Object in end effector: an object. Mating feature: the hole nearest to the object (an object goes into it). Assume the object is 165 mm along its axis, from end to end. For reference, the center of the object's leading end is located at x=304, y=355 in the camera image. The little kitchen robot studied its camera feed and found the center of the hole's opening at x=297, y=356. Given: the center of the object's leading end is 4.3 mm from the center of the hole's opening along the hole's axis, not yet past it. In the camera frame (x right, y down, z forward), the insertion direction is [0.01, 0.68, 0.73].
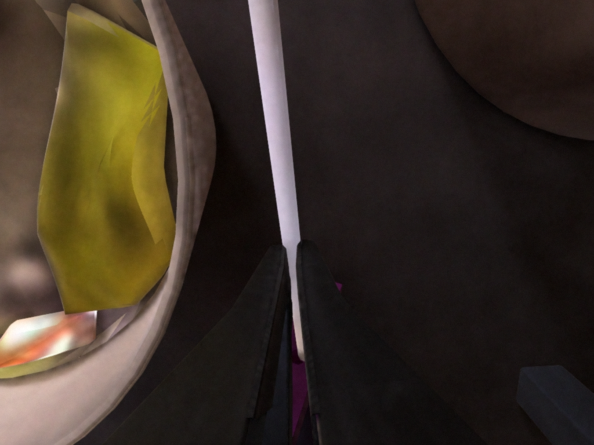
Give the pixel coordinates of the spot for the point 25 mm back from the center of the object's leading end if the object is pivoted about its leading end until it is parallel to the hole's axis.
x=305, y=331
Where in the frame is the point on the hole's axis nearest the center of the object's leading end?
x=297, y=352
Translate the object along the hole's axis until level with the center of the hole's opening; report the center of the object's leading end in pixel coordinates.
x=304, y=359
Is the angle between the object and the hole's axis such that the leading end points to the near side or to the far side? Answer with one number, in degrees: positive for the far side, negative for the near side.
-1
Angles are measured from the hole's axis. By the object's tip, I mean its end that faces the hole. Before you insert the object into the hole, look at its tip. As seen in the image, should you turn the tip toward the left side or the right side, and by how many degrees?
The left side, 3 degrees
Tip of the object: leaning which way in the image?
Right
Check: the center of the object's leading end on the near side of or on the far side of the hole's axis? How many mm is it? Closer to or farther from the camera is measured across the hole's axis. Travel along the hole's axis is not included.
1.2 mm to the near side
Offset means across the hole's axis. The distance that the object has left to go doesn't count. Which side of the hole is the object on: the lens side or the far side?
the lens side
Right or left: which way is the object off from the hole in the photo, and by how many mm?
Right, 3.2 mm
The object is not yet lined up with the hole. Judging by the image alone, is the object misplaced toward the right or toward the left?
Toward the right
